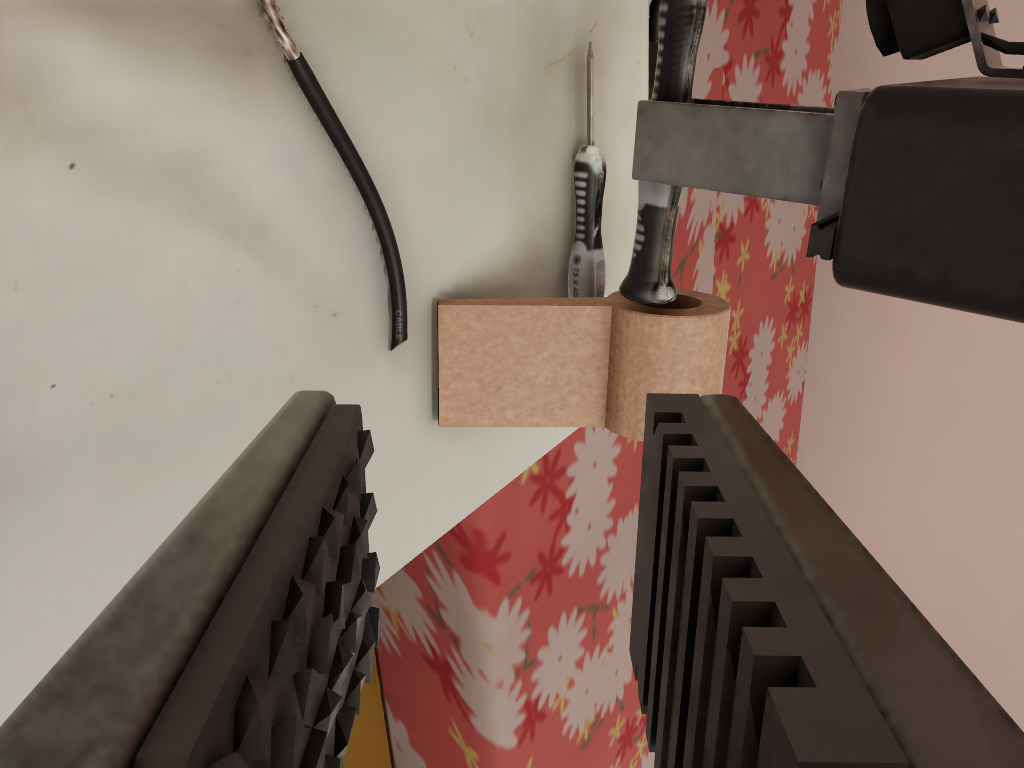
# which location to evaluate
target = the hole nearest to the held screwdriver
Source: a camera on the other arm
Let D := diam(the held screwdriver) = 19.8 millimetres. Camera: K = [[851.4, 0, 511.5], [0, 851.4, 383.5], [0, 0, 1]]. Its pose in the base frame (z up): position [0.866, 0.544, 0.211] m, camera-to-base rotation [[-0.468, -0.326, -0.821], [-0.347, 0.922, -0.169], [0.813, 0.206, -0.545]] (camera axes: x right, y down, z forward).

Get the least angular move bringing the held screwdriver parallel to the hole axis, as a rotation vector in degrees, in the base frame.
[3, 2, -1]
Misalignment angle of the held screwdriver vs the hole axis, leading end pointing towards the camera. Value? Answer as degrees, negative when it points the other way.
-3
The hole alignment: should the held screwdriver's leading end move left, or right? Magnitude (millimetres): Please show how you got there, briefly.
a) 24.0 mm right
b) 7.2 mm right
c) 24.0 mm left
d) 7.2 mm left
Leading end at (647, 298), hole at (667, 300)
Gap along the axis ≈ 3.6 mm
Pushed straight in, it lands at (646, 308)
Its miss has a component of 20.9 px left
Scale that way ≈ 2.9 px/mm
Offset = 20.9 / 2.9 = 7.2 mm
Answer: b
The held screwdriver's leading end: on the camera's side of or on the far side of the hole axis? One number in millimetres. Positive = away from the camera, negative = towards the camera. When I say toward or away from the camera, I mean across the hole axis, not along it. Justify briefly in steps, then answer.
Leading end at (647, 298), hole at (667, 300)
Gap along the axis ≈ 3.6 mm
Pushed straight in, it lands at (646, 308)
Its miss has a component of 8.9 px towards the camera
Scale that way ≈ 0.66 px/mm
Offset = 8.9 / 0.66 = 13.5 mm
Answer: -13.5
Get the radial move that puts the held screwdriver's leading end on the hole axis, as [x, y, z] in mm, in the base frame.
[-12.6, -8.6, 0.7]
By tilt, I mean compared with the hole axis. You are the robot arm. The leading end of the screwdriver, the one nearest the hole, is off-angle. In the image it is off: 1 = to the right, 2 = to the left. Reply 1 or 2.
2
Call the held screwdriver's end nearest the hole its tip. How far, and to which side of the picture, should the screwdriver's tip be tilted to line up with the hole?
3° to the right
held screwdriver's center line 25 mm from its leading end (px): (655, 225)
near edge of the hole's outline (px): (667, 308)
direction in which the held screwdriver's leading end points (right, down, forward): [-0.06, 0.92, 0.38]
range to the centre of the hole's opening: 31.0 cm
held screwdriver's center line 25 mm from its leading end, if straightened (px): (652, 224)
